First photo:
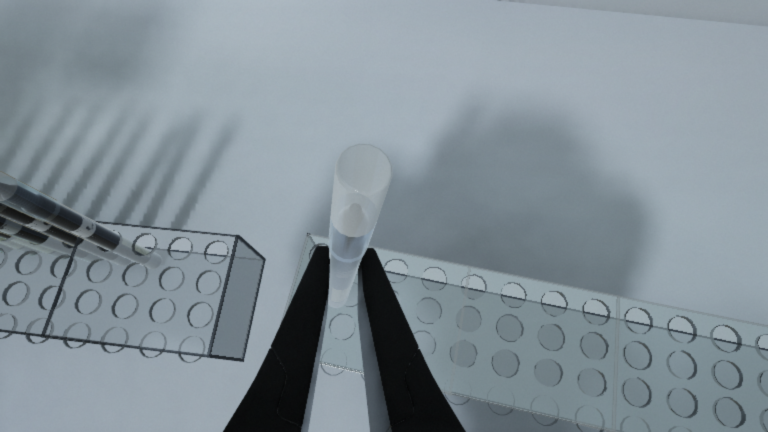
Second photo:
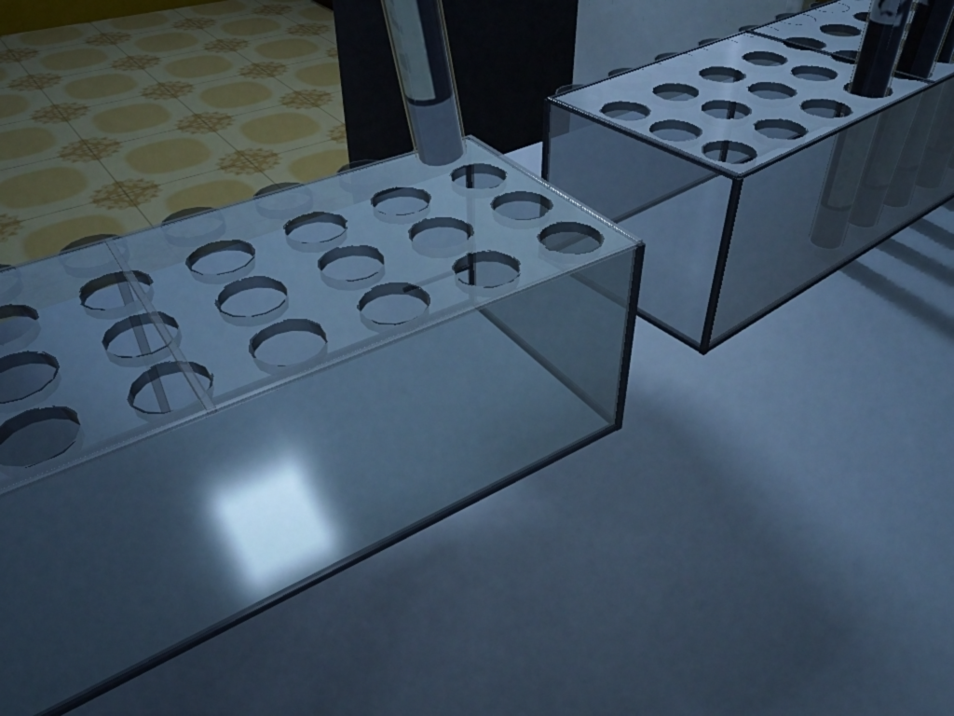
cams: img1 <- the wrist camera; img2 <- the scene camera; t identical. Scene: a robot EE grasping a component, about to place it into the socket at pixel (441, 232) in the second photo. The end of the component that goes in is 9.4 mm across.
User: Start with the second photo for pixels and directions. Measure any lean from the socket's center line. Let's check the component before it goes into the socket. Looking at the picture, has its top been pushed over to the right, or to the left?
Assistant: Left
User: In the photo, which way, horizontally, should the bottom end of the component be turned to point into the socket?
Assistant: Left
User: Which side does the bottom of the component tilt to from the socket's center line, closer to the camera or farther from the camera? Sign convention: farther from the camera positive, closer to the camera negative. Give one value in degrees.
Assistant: 7.0
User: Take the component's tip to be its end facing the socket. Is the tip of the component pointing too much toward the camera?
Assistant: No
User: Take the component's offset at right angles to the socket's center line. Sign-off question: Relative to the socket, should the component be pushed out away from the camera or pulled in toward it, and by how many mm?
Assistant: In toward the camera, 5.8 mm
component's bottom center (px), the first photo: (336, 297)
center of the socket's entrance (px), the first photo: (350, 293)
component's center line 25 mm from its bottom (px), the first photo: (338, 286)
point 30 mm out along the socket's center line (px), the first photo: (341, 280)
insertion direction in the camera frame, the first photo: [0.05, 0.35, 0.94]
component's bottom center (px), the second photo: (441, 153)
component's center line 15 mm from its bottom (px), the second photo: (426, 77)
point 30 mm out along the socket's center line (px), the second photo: (436, 73)
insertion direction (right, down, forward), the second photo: [0.00, 0.79, 0.61]
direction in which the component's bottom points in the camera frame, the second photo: [0.14, 0.70, 0.70]
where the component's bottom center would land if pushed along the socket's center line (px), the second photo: (443, 217)
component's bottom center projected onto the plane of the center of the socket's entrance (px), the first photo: (340, 302)
